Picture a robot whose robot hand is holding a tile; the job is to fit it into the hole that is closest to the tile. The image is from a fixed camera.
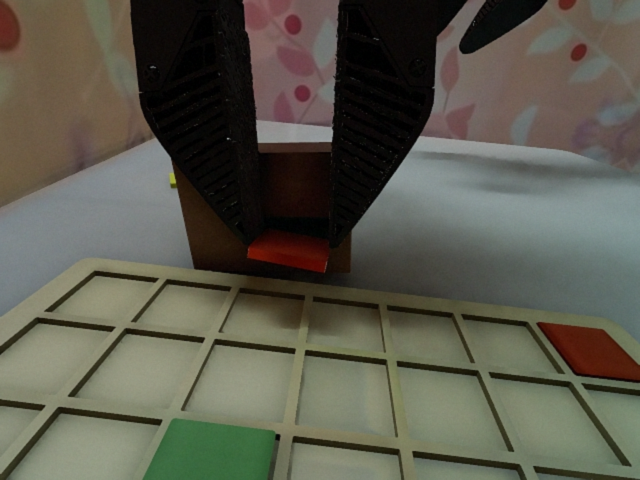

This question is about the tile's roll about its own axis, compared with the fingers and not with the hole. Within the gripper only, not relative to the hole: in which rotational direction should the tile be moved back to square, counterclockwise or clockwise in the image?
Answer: Counterclockwise
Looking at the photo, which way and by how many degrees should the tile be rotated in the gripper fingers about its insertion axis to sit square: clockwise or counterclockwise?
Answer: counterclockwise, 10°
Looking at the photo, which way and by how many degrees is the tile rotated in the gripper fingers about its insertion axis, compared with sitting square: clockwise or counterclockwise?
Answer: clockwise, 10°
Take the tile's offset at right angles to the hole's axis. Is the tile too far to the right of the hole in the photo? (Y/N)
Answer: Y
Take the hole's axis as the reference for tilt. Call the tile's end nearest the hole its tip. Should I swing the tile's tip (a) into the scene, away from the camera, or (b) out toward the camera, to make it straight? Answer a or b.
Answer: b
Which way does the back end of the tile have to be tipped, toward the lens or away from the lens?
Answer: Away from the lens
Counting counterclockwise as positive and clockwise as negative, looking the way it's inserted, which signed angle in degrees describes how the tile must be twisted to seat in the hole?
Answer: 10°
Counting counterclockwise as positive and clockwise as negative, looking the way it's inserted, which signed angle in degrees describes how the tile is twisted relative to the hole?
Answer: -10°
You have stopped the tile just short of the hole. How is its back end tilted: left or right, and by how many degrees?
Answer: Left, 4°
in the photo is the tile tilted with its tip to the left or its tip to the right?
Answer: right
